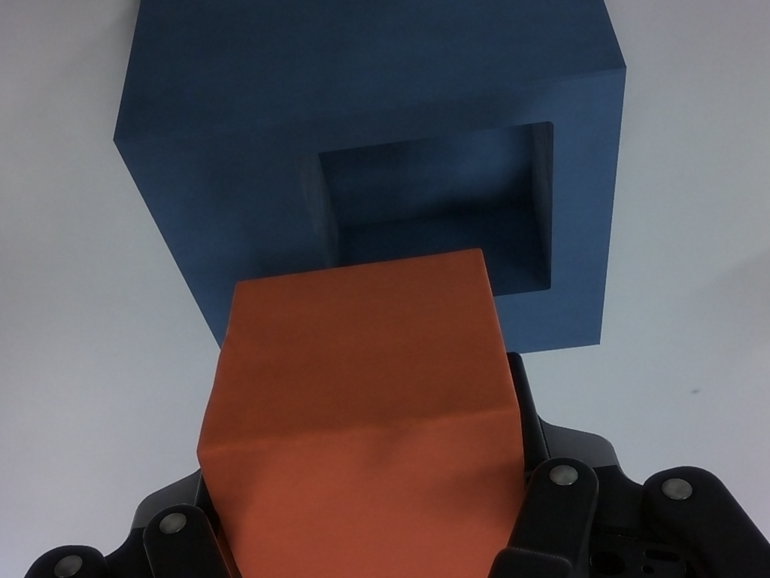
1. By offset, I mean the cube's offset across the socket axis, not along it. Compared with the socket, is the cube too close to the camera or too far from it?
Too far

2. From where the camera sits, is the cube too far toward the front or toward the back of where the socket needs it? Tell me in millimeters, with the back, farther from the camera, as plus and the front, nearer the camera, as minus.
+20.6 mm

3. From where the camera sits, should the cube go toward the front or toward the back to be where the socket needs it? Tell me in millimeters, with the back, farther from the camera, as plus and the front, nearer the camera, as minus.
-20.6 mm

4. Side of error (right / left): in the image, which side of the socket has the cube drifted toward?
Left

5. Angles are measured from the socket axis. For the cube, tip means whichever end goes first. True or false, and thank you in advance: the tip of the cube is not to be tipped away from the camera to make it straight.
True

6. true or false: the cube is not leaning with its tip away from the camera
false
